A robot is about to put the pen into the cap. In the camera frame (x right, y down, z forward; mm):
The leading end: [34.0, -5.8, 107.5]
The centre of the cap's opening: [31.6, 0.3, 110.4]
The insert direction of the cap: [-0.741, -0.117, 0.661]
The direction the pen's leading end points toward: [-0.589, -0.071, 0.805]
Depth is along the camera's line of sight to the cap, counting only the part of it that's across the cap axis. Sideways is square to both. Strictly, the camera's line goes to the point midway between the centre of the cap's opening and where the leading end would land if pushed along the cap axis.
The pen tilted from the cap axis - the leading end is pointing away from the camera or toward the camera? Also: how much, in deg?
away, 12°

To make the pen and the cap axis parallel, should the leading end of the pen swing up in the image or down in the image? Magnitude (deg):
up, 2°

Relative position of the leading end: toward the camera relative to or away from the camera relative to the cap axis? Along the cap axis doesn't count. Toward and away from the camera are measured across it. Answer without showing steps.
toward

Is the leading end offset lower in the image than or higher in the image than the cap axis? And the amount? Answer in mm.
higher, 6.5 mm
